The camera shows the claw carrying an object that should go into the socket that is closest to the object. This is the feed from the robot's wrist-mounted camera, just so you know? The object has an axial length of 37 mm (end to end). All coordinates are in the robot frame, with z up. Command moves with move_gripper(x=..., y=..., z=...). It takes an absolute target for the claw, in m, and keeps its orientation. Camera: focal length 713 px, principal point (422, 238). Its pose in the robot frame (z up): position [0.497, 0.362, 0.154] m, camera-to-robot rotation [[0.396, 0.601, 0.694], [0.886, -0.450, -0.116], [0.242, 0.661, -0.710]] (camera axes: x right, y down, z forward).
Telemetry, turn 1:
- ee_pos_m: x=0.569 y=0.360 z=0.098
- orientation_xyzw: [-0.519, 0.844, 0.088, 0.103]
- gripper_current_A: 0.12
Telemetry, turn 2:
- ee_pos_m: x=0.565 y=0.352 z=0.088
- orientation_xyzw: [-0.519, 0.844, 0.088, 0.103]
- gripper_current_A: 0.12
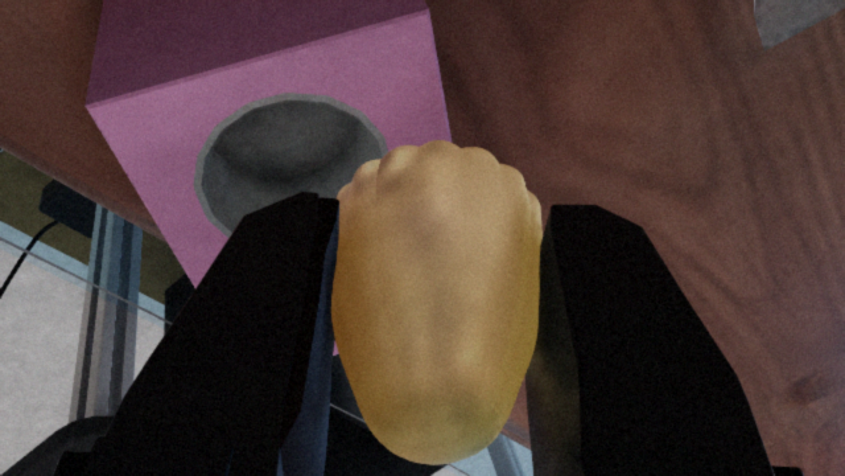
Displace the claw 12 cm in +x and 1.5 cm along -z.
move_gripper(x=0.685, y=0.352, z=0.073)

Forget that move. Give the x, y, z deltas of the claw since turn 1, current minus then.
x=-0.004 y=-0.008 z=-0.010
